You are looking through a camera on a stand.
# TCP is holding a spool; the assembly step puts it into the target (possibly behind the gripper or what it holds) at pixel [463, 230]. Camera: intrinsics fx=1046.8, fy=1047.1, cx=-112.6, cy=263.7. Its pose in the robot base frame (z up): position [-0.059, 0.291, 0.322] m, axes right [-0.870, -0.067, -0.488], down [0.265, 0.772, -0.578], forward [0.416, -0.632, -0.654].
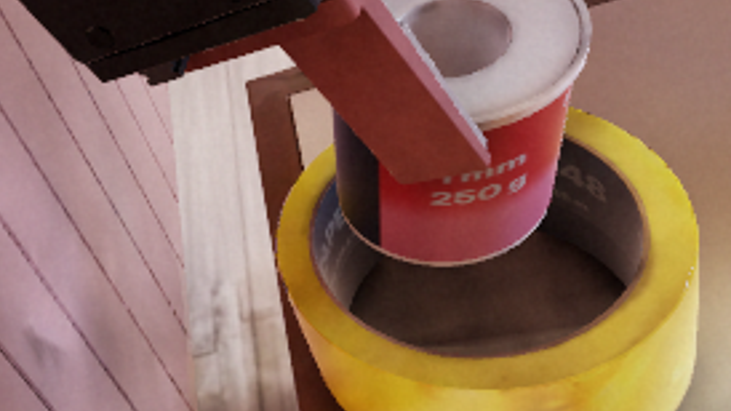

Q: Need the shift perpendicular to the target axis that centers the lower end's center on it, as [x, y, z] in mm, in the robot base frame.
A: [-2.2, 10.5, 0.0]
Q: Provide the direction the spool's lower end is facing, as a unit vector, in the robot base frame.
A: [0.14, -0.08, -0.99]
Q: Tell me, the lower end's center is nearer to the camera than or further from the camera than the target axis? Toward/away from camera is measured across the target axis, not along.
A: Further
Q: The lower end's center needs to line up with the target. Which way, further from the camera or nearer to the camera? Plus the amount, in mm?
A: Nearer, 10.3 mm
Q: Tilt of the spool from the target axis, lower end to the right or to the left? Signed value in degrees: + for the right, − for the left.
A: -9
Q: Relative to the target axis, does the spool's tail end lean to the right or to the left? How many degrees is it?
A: Right, 9 degrees
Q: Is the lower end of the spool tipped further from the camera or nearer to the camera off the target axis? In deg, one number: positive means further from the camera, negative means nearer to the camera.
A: 4
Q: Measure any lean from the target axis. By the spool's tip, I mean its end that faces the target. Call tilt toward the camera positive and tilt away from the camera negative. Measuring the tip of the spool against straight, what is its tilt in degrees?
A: -4°
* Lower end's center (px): (440, 187)
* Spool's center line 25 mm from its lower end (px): (443, 128)
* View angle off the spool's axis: 37 degrees
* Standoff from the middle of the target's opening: 7.4 mm
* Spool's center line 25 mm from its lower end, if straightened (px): (426, 126)
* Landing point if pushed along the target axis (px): (444, 204)
